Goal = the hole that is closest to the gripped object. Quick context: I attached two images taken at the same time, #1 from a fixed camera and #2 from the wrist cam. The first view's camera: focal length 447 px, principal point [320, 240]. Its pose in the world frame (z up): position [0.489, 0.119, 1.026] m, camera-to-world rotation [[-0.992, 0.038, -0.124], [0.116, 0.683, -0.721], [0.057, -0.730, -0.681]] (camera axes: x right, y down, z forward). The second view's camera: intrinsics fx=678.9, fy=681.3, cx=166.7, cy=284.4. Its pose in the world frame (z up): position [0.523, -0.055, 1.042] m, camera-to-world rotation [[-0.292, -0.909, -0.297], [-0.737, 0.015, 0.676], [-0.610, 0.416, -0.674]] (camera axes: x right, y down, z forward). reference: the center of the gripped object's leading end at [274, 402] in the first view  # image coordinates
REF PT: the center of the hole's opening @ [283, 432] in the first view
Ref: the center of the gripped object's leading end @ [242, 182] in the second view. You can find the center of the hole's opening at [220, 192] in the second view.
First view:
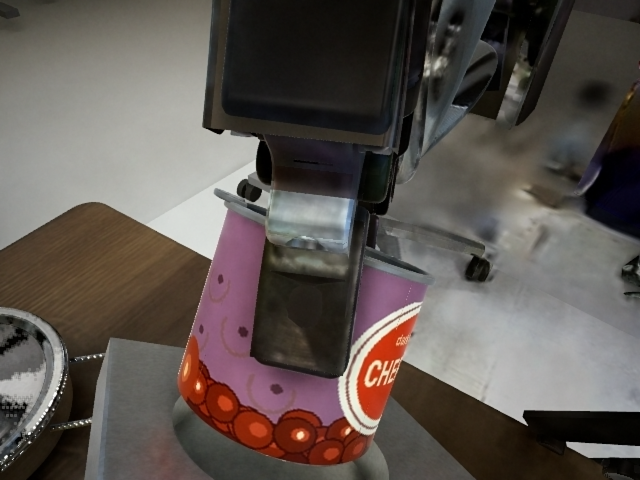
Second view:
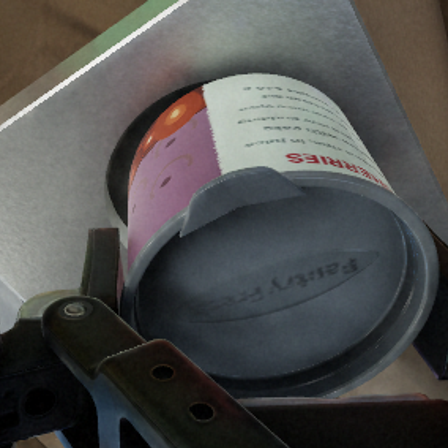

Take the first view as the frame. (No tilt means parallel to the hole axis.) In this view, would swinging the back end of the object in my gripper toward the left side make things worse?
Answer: No
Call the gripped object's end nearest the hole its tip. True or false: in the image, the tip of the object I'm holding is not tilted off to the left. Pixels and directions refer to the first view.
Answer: False
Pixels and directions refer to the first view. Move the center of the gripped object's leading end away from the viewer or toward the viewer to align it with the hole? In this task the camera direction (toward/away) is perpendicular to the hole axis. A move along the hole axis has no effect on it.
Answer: Toward
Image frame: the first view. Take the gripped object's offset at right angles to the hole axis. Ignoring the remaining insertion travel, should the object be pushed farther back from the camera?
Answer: No.
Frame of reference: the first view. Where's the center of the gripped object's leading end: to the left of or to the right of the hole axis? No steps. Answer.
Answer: Left
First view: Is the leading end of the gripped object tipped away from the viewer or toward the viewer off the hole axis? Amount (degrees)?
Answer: Toward, 1°
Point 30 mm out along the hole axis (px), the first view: [314, 338]
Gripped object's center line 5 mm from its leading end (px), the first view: [279, 388]
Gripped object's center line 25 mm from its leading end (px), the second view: [258, 237]
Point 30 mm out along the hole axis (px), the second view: [233, 254]
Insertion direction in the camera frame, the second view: [-0.04, -0.61, 0.79]
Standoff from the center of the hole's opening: 5.0 mm
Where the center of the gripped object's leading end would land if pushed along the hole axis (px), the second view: [240, 173]
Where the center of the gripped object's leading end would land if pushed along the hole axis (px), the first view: [269, 417]
